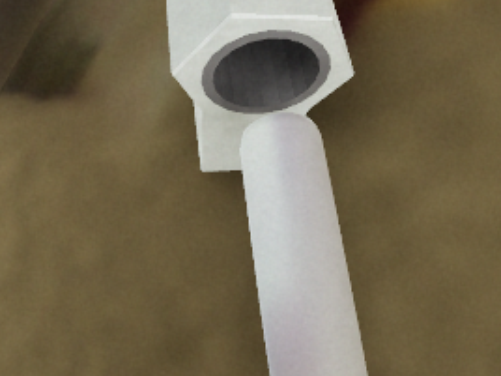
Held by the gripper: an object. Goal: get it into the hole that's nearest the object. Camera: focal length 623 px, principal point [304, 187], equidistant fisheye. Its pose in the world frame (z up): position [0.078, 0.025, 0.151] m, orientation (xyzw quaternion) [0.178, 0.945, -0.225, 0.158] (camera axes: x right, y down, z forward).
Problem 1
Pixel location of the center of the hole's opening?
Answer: [266, 75]
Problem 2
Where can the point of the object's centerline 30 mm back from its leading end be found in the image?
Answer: [311, 329]
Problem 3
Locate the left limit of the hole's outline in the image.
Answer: [212, 85]
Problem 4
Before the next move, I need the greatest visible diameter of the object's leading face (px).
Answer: 77 px
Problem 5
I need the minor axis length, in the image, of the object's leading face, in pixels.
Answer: 45 px
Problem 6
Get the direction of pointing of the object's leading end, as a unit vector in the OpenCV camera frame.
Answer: [-0.15, -0.86, 0.50]
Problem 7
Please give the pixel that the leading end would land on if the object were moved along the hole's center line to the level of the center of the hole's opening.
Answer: [267, 72]
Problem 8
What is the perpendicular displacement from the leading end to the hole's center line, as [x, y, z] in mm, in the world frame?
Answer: [0.4, 0.0, -0.5]
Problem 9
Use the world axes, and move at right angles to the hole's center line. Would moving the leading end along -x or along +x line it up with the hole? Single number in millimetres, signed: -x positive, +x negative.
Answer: -0.4
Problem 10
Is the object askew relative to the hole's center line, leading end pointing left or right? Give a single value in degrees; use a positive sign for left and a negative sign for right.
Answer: -1.6
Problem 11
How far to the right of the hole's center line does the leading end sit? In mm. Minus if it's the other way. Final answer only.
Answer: +0.2
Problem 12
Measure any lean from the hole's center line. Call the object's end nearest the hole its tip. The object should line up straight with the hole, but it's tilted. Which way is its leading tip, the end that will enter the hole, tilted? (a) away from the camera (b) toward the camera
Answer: a
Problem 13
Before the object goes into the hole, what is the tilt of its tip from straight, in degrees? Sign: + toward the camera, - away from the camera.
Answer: -2.3°
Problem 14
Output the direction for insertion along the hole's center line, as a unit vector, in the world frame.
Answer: [-0.09, -1.00, 0.00]
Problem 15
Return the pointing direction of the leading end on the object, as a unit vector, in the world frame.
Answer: [-0.11, -0.99, -0.05]
